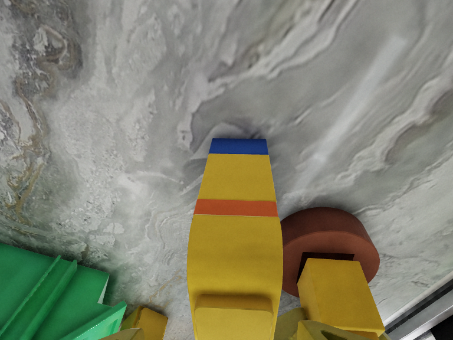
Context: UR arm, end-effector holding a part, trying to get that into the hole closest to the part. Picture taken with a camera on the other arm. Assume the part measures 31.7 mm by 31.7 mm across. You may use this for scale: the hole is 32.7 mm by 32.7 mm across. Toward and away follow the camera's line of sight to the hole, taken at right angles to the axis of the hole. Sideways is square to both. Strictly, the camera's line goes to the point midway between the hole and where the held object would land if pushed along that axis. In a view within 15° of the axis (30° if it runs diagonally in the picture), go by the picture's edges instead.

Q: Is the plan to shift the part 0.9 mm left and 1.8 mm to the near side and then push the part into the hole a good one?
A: No. That move goes the wrong way. Swing the part's rear end 2° right and 7° to the near side, pivoting on its leading end. Turn it 3° counterclockwise, as seen from its rear end. Move the part 0.9 mm left and 1.8 mm to the far side. Then push it straight in.

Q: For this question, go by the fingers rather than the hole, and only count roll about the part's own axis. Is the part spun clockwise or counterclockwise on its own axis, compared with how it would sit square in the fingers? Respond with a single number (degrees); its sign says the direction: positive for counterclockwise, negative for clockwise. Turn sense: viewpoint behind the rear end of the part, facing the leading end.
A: -1
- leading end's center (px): (326, 273)
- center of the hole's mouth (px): (323, 269)
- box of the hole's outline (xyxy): [296, 251, 354, 285]
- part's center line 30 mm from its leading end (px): (339, 322)
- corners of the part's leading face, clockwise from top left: (307, 257), (359, 261), (343, 287), (297, 283)
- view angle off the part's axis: 61°
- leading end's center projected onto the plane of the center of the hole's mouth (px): (324, 267)
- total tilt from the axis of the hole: 7°
